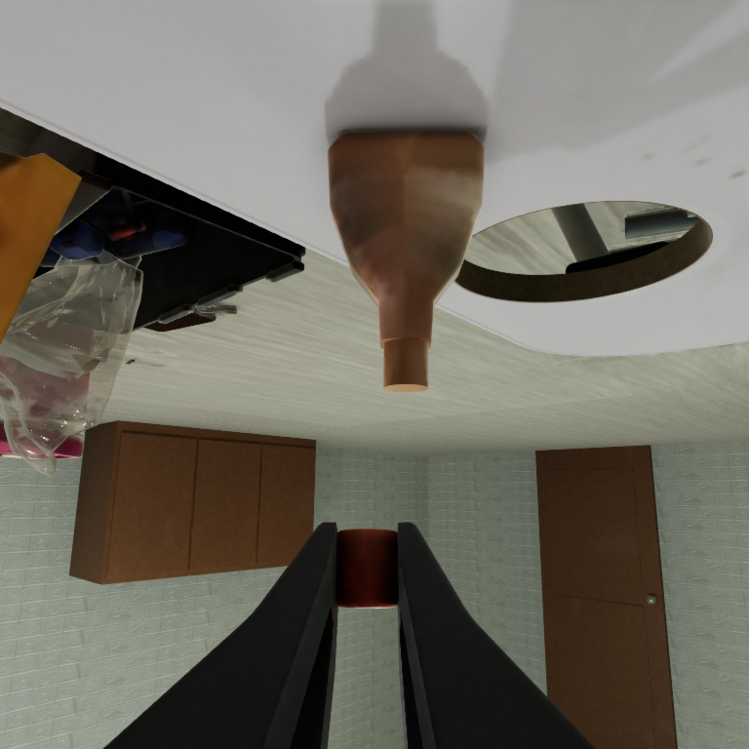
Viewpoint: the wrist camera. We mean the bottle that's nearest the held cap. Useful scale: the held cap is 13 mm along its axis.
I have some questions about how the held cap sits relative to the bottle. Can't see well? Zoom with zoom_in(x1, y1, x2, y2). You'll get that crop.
zoom_in(240, 280, 600, 640)
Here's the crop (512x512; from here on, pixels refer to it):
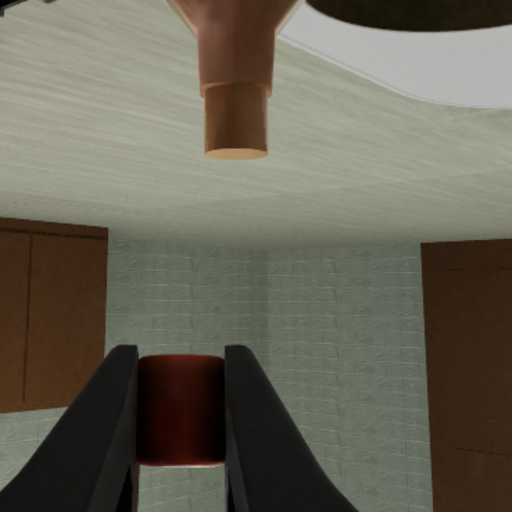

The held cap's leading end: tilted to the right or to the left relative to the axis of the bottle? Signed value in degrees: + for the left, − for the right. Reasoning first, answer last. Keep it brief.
Leading end at (181, 357)
10 mm back along its center line: (181, 437)
If it were straight, that would be at (180, 436)
The difference has a component of 0.8 px to the right
At about 7.66 px/mm, that's 0.8 / 7.66 = 0.1 mm
Its rear end leans asin(0.1 / 10) = 1° that way, so its leading end points to the left
So: 1

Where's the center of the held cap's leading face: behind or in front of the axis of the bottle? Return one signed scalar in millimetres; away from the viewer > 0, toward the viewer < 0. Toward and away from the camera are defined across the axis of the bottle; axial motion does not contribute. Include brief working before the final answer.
Leading end at (181, 357), bottle at (236, 154)
Gap along the axis ≈ 28.3 mm
Pushed straight on, it lands at (184, 149)
Its miss has a component of 4.3 px toward the viewer
Scale that way ≈ 1.29 px/mm
Offset = 4.3 / 1.29 = 3.3 mm
So: -3.3

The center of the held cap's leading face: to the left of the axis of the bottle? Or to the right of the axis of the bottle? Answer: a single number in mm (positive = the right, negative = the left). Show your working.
Leading end at (181, 357), bottle at (236, 154)
Gap along the axis ≈ 28.3 mm
Pushed straight on, it lands at (184, 149)
Its miss has a component of 52.0 px to the left
Scale that way ≈ 7.0 px/mm
Offset = 52.0 / 7.0 = 7.4 mm
So: -7.4

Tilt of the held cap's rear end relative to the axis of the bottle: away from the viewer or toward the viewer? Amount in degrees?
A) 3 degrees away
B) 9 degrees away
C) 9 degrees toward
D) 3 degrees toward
C

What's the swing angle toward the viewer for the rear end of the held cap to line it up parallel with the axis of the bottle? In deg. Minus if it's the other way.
-9
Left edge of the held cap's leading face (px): (134, 357)
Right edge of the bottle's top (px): (268, 154)
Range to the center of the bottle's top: 11.8 cm
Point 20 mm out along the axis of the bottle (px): (236, 295)
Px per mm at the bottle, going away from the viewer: 1.3
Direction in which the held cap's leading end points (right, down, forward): [0.00, -0.94, 0.35]
